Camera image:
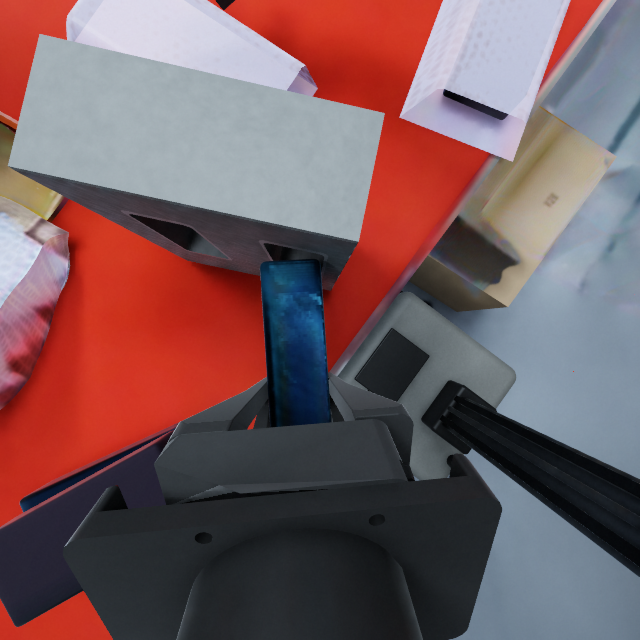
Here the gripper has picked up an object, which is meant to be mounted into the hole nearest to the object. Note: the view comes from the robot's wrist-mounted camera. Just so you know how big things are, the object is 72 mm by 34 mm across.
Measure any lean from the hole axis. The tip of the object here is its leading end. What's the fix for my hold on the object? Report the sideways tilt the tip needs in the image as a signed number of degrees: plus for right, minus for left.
15°
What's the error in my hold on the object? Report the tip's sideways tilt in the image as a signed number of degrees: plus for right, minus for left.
-15°
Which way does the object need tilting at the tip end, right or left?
Right
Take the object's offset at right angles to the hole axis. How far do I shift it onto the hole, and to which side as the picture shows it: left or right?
2 mm to the right
